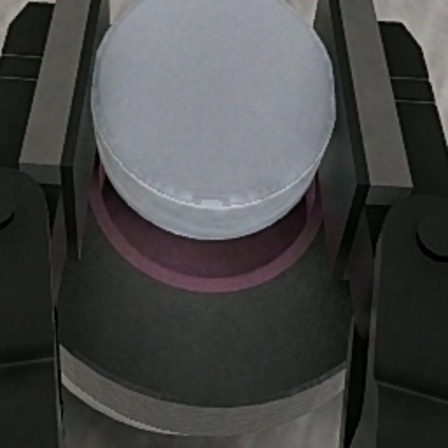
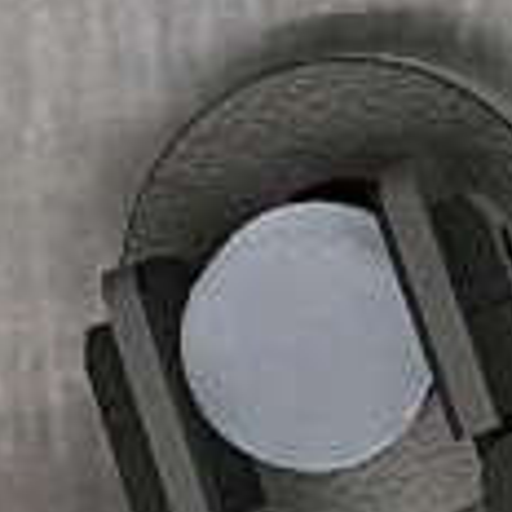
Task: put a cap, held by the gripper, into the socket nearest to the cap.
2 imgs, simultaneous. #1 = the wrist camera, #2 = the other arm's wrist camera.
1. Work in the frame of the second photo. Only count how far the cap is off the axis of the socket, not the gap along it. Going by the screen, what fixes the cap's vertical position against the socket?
Bring it higher
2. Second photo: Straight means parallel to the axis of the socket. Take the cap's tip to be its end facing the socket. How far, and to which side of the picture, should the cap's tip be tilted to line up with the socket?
3° to the right
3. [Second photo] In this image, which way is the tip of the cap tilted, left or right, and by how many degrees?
Left, 3 degrees
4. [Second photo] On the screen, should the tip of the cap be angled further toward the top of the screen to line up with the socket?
No
